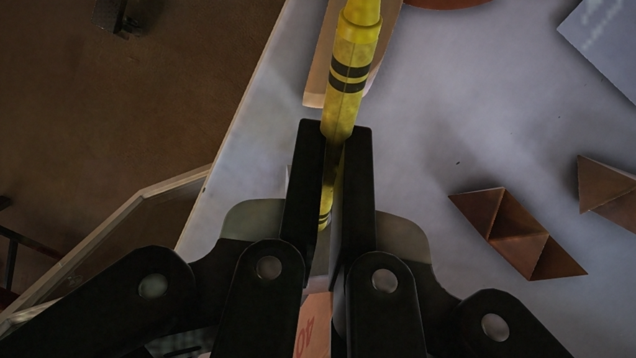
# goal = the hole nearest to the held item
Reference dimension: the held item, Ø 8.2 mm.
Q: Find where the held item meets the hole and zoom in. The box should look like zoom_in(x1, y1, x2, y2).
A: zoom_in(250, 160, 360, 270)
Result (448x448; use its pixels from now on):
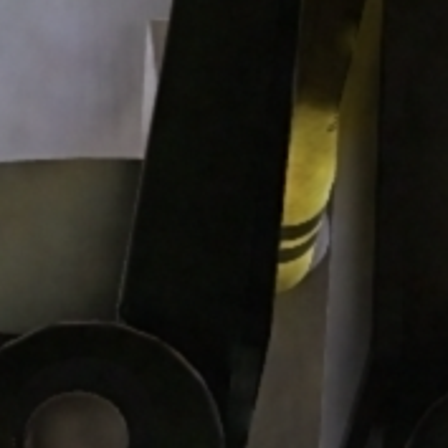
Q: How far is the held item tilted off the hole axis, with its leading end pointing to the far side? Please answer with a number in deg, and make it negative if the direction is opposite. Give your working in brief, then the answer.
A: If it were straight, the held item would be seen about 24° from end-on
It's seen about 28° from end-on
Its tail end leans 28 - 24 = 4° to the far side, so its leading end points to the near side
Answer: -4
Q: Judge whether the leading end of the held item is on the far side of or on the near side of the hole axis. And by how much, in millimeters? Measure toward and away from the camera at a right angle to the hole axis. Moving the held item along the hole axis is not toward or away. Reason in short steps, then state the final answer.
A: Leading end at (265, 254), hole at (273, 228)
Gap along the axis ≈ 1.1 mm
Pushed straight in, it lands at (264, 258)
Its miss has a component of 31.8 px to the near side
Scale that way ≈ 10.06 px/mm
Offset = 31.8 / 10.06 = 3.2 mm
Answer: 3.2 mm to the near side
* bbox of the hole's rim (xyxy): [216, 177, 329, 281]
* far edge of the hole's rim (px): (285, 178)
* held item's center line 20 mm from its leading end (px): (291, 136)
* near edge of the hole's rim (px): (260, 280)
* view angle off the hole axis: 25°
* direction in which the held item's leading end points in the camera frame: [-0.11, 0.56, 0.82]
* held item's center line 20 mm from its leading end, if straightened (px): (290, 152)
